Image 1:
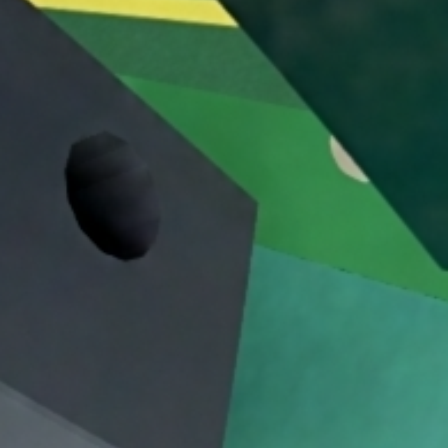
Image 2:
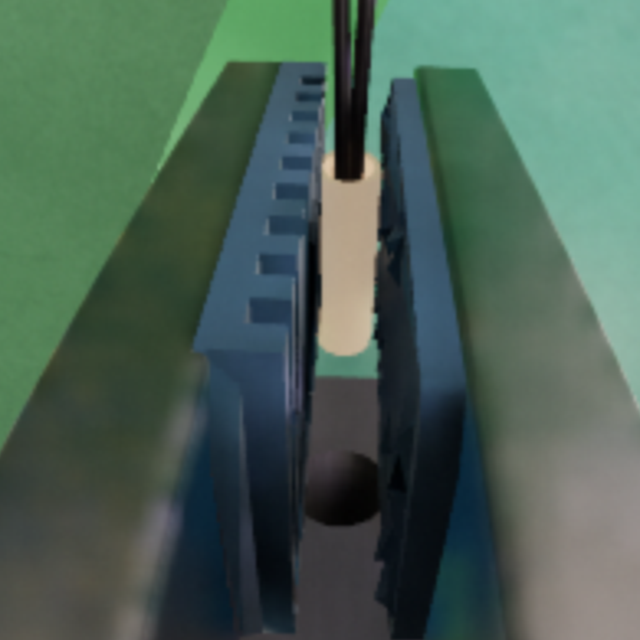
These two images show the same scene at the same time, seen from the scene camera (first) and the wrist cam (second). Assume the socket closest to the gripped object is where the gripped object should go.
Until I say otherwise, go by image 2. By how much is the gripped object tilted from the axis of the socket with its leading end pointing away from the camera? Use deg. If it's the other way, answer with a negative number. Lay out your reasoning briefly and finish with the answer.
Leading end at (343, 343)
30 mm back along its center line: (350, 97)
If it were straight, that would be at (349, 84)
The difference has a component of 11.5 px nearer to the camera
At about 4.85 px/mm, that's 11.5 / 4.85 = 2.4 mm
Its tail end leans asin(2.4 / 30) = 5° that way, so its leading end points further from the camera
Final answer: 5

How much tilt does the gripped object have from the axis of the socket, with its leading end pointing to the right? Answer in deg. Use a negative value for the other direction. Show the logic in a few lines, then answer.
Leading end at (343, 343)
30 mm back along its center line: (350, 97)
If it were straight, that would be at (349, 84)
The difference has a component of 1.4 px to the right
At about 11.84 px/mm, that's 1.4 / 11.84 = 0.1 mm
Its tail end leans asin(0.1 / 30) = 0° that way
Final answer: 0

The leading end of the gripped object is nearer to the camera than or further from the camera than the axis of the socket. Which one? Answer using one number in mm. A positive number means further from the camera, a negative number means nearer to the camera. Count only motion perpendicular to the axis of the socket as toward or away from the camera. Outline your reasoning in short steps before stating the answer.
Image 2: leading end at (343, 343), socket at (340, 487)
Image 1: leading end at (345, 152), socket at (114, 194)
Let g be the gap along the axis, d the offset away from image 2's camera, and s the offset to the right in image 2
s ≈ 0.0 mm
In image 2 it looks 15.5 mm out along the axis: 0.59 g + 0.81 d = 15.5
In image 1 it looks 3.2 mm across the axis (down is positive): 0.72 d + 0.69 s = 3.2
Solving: g = 20.2 mm, d = 4.4 mm
Final answer: 4.4
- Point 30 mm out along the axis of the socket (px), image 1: (431, 73)
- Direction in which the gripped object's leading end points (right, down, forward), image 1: [-0.63, 0.35, 0.70]
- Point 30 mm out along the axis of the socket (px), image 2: (344, 299)
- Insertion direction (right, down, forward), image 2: [-0.03, 0.88, 0.48]
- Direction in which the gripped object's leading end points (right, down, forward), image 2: [-0.03, 0.84, 0.54]
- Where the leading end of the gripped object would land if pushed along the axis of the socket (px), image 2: (341, 459)
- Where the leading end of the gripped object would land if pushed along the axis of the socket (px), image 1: (148, 220)

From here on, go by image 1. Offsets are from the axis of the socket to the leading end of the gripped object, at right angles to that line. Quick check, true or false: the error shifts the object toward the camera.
False

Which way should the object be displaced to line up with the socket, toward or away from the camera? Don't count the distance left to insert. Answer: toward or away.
toward
